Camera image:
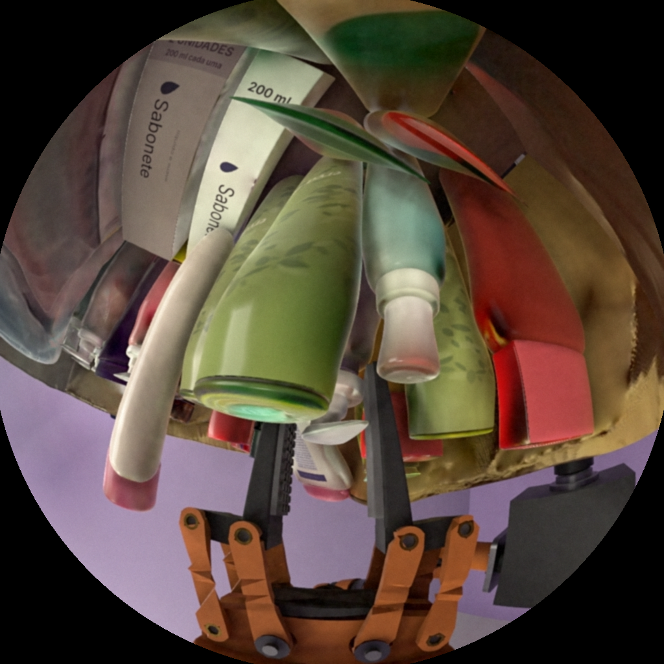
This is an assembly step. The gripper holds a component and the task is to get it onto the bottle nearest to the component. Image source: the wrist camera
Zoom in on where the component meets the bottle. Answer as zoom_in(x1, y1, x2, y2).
zoom_in(270, 300, 410, 440)
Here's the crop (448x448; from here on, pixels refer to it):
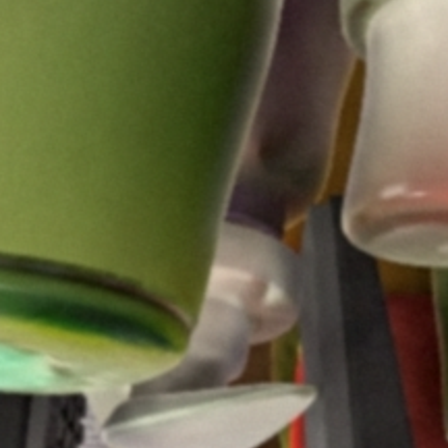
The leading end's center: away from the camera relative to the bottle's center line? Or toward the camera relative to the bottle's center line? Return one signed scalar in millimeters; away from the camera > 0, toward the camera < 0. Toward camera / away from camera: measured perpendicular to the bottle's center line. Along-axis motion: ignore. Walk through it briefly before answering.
Leading end at (202, 266), bottle at (203, 239)
Gap along the axis ≈ 6.6 mm
Pushed straight on, it lands at (206, 225)
Its miss has a component of 13.6 px toward the camera
Scale that way ≈ 2.29 px/mm
Offset = 13.6 / 2.29 = 5.9 mm
Answer: -5.9
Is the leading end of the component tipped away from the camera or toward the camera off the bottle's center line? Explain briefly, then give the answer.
If it were straight, the component would be seen about 71° from end-on
It's seen about 63° from end-on
Its back end leans 71 - 63 = 8° toward the camera, so its leading end points away from the camera
Answer: Away
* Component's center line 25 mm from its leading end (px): (185, 426)
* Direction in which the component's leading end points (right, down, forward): [0.09, -0.77, 0.64]
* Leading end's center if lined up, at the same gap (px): (199, 278)
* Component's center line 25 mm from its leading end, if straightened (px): (185, 431)
